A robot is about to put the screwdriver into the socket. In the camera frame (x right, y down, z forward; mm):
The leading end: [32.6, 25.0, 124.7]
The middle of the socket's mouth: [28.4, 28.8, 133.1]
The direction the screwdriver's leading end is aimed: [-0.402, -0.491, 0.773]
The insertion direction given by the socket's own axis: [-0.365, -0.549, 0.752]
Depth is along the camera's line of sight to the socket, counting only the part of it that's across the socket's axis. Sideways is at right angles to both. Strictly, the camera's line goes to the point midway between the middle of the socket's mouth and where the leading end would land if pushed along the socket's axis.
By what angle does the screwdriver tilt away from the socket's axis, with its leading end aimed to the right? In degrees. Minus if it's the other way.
-3.8
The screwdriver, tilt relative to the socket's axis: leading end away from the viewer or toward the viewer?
Away
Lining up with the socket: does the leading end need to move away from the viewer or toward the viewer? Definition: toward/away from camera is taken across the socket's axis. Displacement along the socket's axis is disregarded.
Away
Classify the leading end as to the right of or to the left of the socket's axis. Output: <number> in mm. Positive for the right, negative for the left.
6.2
